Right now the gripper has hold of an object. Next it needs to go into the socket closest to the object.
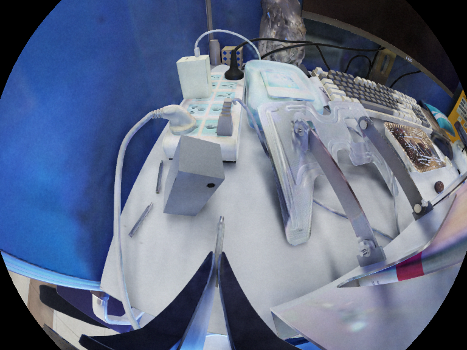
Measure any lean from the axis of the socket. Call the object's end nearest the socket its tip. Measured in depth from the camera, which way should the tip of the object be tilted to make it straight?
Toward the camera
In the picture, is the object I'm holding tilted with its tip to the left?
No
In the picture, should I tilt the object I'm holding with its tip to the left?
Yes
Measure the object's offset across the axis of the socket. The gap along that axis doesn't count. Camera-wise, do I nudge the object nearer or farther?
nearer
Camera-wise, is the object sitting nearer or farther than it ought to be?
farther
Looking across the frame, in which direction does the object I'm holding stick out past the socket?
To the right.
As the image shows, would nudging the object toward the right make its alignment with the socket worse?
Yes
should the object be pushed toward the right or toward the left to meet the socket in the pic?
toward the left
